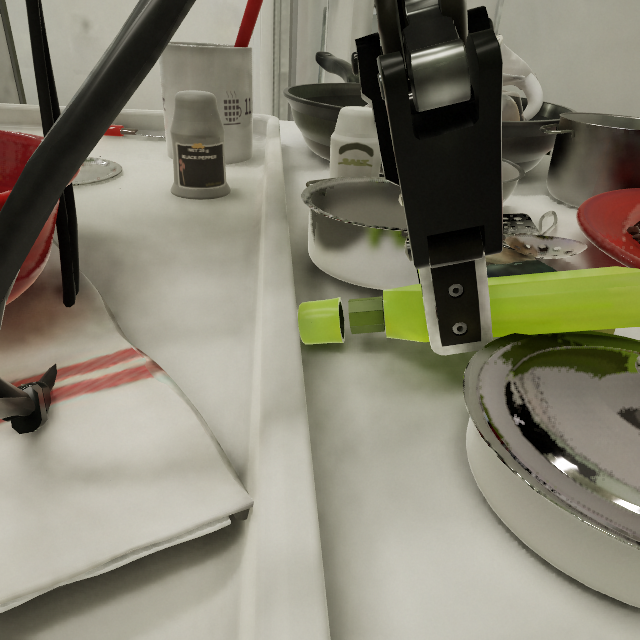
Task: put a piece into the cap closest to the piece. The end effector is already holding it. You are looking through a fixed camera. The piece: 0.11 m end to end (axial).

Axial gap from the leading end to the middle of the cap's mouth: 4 mm
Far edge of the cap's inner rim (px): (343, 319)
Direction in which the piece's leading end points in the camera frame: [-0.98, 0.08, 0.16]
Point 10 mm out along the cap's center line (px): (365, 318)
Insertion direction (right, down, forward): [-0.98, 0.09, 0.16]
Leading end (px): (350, 316)
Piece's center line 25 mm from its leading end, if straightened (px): (411, 311)
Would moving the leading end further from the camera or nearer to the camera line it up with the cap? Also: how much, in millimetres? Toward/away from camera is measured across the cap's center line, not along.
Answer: Can't tell exactly from this view: somewhere between 3 mm nearer and 13 mm further. A closer look or another angle would help.
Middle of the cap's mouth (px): (341, 320)
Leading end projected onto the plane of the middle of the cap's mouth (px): (340, 317)
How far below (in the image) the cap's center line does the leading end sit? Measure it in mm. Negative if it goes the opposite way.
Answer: -1
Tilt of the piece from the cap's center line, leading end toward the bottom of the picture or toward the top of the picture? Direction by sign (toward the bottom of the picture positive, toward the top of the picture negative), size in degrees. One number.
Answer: 0
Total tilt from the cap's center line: 0°
